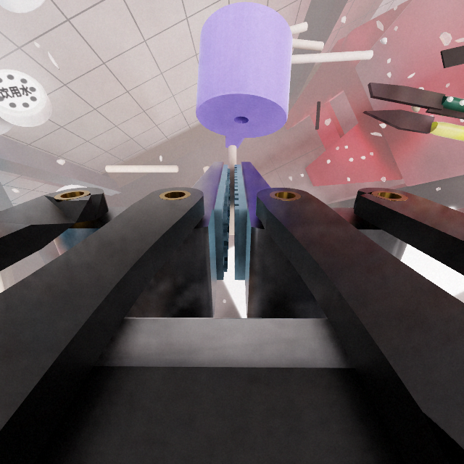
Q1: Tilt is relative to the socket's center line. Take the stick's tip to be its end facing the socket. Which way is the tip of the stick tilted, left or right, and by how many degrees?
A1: Left, 3.3 degrees

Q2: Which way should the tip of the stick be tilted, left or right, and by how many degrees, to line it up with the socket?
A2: Right, 3.3 degrees

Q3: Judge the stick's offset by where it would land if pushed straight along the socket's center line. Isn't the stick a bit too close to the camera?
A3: No

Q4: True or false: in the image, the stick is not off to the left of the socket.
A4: False

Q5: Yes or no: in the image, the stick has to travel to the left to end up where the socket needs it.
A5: No

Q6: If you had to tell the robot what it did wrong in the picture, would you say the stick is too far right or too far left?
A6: I'd say it's too far left.
